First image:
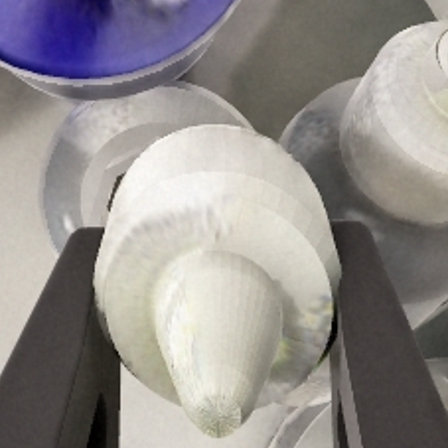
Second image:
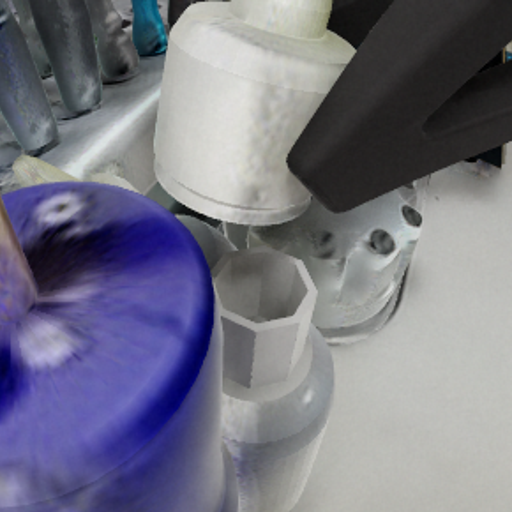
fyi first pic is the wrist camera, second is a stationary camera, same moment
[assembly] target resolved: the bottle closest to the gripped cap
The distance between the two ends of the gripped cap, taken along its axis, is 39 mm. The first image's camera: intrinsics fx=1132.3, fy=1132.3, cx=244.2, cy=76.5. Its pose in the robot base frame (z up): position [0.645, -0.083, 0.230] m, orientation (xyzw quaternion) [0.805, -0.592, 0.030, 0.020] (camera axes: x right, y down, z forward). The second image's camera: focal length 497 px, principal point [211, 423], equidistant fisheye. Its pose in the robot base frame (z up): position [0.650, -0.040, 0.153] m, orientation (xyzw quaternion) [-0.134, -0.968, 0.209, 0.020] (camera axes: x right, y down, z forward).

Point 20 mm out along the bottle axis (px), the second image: [270, 188]
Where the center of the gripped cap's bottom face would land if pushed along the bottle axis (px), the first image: [210, 207]

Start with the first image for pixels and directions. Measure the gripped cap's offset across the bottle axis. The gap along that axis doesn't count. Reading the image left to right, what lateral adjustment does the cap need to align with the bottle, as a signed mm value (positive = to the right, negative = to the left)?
-5.9 mm
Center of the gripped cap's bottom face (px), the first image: [218, 227]
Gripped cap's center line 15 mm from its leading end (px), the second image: [264, 75]
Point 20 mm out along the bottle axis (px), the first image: [161, 242]

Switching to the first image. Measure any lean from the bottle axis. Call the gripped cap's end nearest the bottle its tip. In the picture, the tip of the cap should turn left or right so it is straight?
left

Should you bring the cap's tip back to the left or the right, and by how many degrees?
The left, 4°
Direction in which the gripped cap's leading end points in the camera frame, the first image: [0.00, -0.20, 0.98]
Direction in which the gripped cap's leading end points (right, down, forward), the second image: [-0.19, 0.45, 0.87]
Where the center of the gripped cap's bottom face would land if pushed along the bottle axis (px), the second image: [233, 266]

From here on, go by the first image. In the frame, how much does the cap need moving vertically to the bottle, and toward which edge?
1.4 mm, toward the bottom edge

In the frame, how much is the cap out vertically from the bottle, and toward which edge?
1.4 mm, toward the top edge
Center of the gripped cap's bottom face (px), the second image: [235, 172]
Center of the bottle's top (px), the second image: [261, 285]
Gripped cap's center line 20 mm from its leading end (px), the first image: [213, 302]
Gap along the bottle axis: 19.3 mm

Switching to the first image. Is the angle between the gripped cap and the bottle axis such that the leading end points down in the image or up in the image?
Up

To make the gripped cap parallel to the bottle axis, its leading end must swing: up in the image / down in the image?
Down
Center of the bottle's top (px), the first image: [161, 218]

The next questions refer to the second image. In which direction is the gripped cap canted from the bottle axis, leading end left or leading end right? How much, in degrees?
12° left

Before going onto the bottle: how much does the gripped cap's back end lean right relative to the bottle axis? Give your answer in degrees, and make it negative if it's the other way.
12
